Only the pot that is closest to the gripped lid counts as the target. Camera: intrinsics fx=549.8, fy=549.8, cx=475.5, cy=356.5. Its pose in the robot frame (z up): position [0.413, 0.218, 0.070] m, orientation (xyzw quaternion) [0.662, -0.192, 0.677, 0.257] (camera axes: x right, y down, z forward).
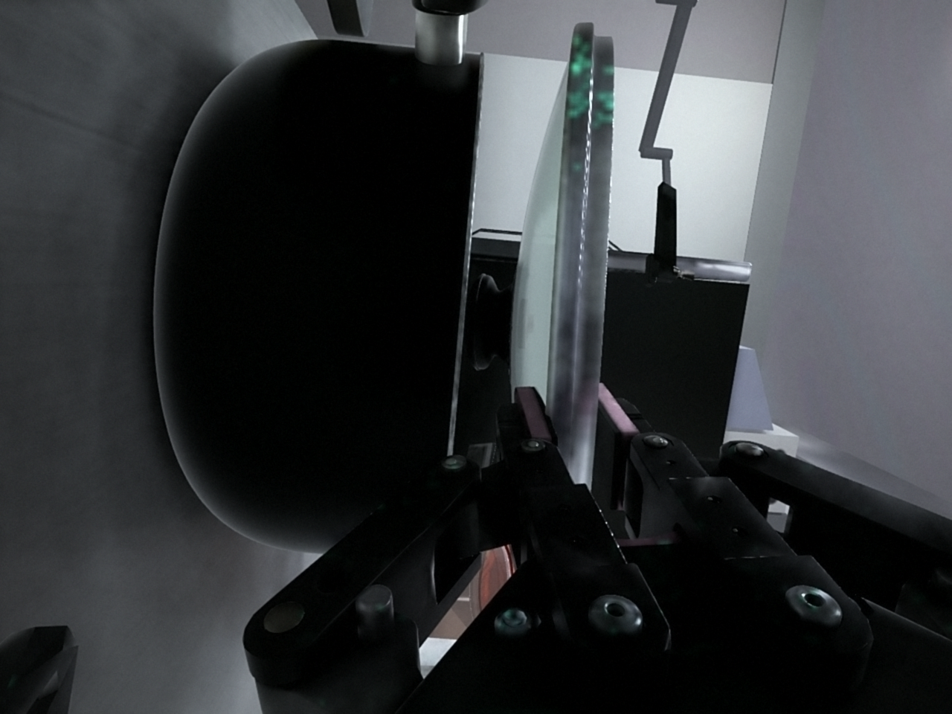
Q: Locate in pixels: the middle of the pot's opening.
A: (459, 317)
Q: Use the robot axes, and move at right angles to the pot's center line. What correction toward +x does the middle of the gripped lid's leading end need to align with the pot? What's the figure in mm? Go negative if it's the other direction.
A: 16.1
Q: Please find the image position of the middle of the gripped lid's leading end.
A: (465, 322)
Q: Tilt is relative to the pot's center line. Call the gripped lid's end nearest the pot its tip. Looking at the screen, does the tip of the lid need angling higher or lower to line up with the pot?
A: Higher
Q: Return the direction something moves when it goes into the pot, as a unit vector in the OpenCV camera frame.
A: [-1.00, -0.08, -0.05]
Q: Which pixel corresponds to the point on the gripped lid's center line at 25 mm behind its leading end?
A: (516, 324)
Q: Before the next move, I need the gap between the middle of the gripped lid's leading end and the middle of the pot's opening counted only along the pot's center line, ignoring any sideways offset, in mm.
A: 3.3 mm
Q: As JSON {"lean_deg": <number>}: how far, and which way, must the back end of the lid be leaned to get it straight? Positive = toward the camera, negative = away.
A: {"lean_deg": -12}
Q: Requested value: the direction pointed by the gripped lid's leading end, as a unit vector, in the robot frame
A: [0.16, -0.14, -0.98]
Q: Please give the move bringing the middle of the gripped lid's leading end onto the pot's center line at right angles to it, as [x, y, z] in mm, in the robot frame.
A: [16.1, -7.8, 0.0]
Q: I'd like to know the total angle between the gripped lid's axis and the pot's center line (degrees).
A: 13°
